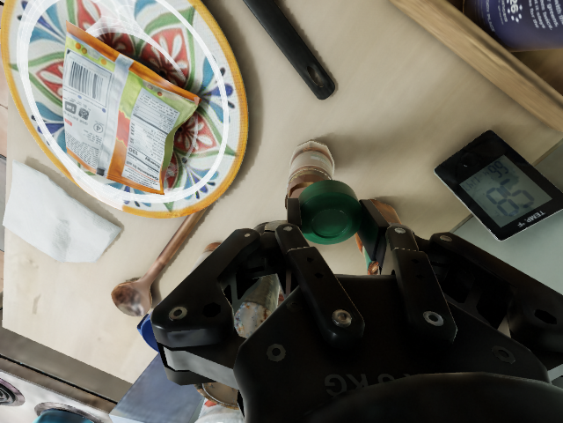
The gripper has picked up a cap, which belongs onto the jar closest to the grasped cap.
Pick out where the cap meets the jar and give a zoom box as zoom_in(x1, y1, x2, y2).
zoom_in(270, 130, 400, 260)
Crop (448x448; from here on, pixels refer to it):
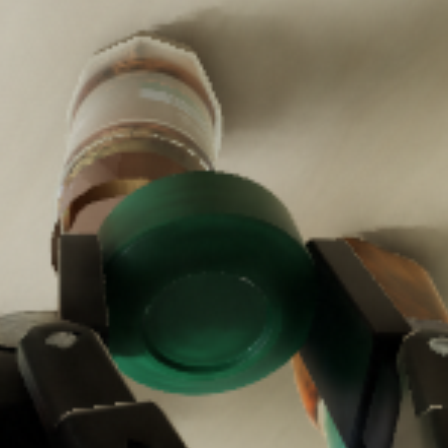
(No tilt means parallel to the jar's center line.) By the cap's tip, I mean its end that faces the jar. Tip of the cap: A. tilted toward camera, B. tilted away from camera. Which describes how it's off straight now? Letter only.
A
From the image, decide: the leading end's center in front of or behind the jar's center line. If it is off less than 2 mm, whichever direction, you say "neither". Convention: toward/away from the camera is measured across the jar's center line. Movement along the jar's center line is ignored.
In front
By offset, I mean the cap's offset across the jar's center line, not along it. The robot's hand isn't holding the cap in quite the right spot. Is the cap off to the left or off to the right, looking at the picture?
It's off to the right.
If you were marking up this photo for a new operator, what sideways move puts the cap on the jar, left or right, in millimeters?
Left, 13.0 mm
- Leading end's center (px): [193, 261]
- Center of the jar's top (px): [129, 255]
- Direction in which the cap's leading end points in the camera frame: [0.02, -0.60, 0.80]
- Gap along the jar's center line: 17.9 mm
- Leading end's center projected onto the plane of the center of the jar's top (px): [192, 221]
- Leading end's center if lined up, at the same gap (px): [126, 296]
